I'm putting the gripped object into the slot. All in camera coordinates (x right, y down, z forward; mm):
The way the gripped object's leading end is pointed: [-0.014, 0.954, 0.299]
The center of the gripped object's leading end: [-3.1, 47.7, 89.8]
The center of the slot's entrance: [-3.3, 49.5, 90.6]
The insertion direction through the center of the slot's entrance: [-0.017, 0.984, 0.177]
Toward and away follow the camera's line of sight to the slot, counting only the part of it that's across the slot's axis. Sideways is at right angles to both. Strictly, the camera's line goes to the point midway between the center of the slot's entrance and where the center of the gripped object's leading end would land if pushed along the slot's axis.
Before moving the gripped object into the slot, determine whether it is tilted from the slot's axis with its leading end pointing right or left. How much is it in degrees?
0°

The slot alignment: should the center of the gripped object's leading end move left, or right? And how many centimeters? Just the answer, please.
left, 0.01 cm

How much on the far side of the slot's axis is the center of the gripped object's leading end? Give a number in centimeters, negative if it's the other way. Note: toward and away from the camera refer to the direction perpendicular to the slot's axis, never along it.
-0.05

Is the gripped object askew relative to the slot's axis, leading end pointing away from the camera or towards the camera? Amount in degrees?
away, 7°
